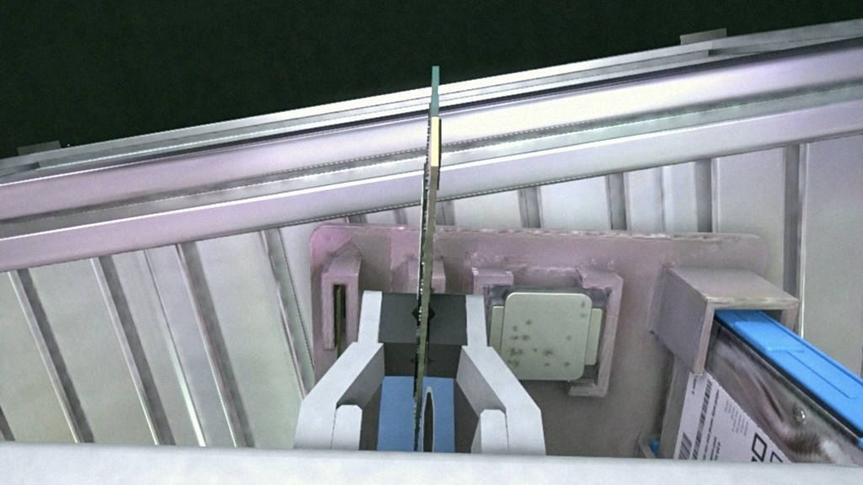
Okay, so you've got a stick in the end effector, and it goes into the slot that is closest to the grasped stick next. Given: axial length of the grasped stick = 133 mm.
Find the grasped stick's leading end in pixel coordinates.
(416, 409)

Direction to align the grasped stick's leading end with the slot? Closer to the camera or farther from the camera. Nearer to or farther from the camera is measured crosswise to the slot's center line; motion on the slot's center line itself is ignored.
Farther

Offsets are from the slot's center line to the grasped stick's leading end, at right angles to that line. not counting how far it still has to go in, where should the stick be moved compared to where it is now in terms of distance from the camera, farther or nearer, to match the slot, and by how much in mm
farther, 5 mm

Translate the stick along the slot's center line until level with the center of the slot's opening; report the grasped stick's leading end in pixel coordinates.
(415, 438)

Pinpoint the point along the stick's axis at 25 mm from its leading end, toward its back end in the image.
(418, 378)

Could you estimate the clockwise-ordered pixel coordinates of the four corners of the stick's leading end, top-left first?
(416, 371), (419, 371), (417, 451), (413, 450)

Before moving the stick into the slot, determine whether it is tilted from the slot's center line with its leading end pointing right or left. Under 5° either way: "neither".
neither

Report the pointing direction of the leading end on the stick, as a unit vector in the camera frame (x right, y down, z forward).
[-0.05, 0.64, 0.76]

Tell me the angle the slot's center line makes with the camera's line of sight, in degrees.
23

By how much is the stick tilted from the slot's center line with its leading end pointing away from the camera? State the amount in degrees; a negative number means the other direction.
1

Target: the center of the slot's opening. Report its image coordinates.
(428, 427)

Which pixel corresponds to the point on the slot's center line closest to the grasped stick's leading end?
(430, 398)

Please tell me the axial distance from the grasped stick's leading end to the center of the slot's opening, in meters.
0.027

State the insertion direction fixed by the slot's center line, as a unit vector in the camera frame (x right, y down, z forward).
[-0.04, 0.66, 0.75]

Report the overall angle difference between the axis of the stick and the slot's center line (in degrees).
1
